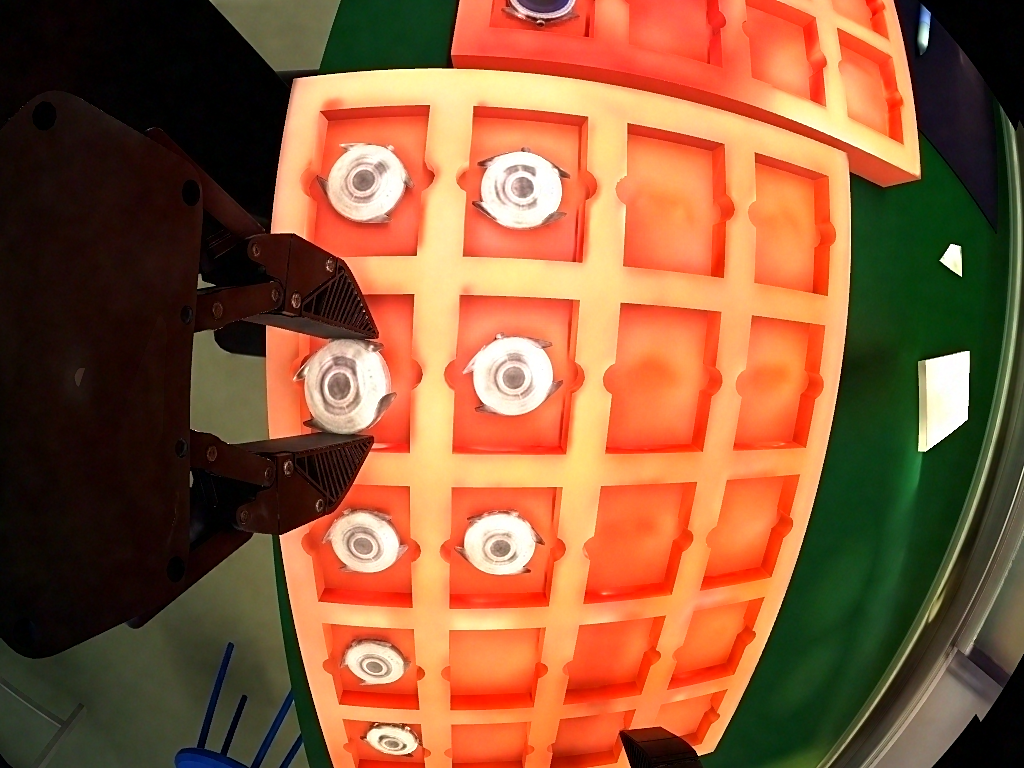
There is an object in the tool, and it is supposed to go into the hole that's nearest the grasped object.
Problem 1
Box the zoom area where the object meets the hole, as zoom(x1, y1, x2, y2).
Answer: zoom(230, 240, 530, 540)
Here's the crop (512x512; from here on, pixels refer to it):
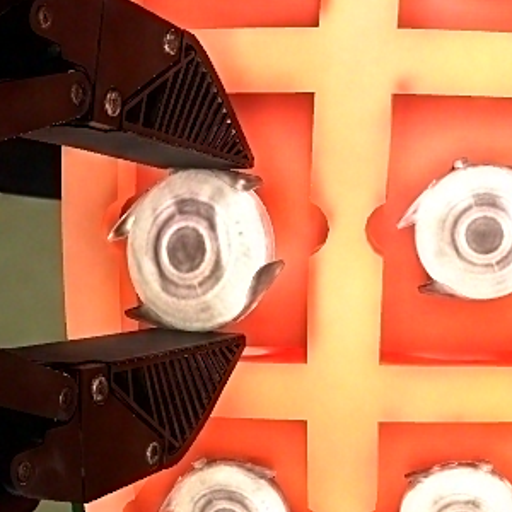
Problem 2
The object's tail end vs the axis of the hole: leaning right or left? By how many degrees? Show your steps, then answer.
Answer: Leading end at [205, 250]
10 mm back along its center line: [186, 249]
If it were straight, that would be at [195, 257]
The difference has a component of 9.0 px left
At about 3.76 px/mm, that's 9.0 / 3.76 = 2.4 mm
Its tail end leans asin(2.4 / 10) = 14° that way, so its leading end points right
So: Left, 14°
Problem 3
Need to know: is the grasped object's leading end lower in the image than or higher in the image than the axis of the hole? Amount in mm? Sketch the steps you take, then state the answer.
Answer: Leading end at [205, 250], hole at [211, 230]
Gap along the axis ≈ 27.9 mm
Pushed straight in, it lands at [230, 232]
Its miss has a component of 1.9 px down in the image
Scale that way ≈ 3.35 px/mm
Offset = 1.9 / 3.35 = 0.6 mm
So: Lower, 0.6 mm
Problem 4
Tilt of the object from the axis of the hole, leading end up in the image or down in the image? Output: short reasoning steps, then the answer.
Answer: Leading end at [205, 250]
10 mm back along its center line: [186, 249]
If it were straight, that would be at [195, 257]
The difference has a component of 8.1 px up in the image
At about 3.95 px/mm, that's 8.1 / 3.95 = 2.1 mm
Its tail end leans asin(2.1 / 10) = 12° that way, so its leading end points down in the image
So: Down
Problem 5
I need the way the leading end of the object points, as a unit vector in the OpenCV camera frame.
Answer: [0.17, 0.03, 0.99]
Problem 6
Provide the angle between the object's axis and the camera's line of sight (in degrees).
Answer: 30°
